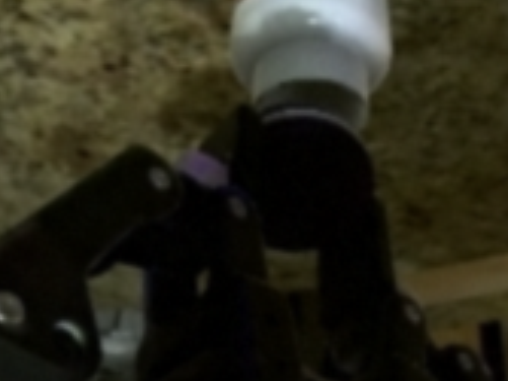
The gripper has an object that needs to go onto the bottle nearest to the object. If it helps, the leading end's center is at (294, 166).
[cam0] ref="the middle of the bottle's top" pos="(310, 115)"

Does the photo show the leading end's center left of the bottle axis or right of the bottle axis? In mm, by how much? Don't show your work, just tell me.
left, 4 mm
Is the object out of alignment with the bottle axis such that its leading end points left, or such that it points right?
left
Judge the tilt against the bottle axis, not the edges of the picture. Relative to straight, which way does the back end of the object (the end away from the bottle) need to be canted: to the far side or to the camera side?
Far side
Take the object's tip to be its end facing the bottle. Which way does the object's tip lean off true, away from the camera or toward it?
Away
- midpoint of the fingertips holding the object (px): (292, 171)
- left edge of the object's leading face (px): (221, 169)
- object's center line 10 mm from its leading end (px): (298, 184)
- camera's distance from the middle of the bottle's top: 20.8 cm
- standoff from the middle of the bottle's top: 18 mm
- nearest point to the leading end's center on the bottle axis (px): (310, 166)
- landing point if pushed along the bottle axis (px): (295, 115)
